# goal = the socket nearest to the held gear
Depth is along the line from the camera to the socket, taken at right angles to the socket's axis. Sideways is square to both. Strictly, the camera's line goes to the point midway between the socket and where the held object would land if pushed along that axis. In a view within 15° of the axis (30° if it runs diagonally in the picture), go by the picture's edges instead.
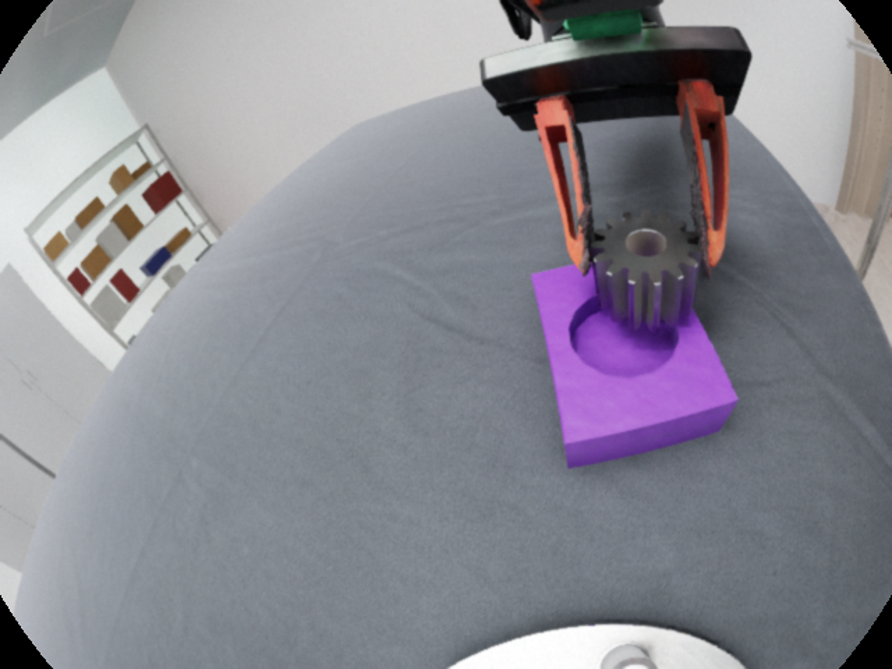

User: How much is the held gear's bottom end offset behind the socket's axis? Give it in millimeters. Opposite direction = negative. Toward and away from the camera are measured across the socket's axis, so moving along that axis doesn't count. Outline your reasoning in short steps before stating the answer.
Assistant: Lower end at (646, 291), socket at (623, 329)
Gap along the axis ≈ 7.6 mm
Pushed straight in, it lands at (645, 304)
Its miss has a component of 25.8 px away from the viewer
Scale that way ≈ 1.79 px/mm
Offset = 25.8 / 1.79 = 14.4 mm
So: 14.4
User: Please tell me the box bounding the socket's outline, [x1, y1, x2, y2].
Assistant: [569, 290, 678, 377]
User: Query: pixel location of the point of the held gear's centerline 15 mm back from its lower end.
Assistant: (646, 264)
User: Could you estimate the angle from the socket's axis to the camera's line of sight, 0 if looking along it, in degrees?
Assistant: 41
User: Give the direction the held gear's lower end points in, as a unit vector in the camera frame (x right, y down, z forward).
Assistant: [0.39, 0.61, 0.69]
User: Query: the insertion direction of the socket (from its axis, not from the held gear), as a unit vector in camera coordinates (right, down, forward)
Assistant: [0.34, 0.64, 0.69]
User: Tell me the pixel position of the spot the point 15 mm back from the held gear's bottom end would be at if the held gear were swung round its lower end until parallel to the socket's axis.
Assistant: (647, 263)
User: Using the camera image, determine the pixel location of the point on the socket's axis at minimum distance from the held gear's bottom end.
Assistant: (624, 316)
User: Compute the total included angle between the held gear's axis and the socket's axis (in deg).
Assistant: 4
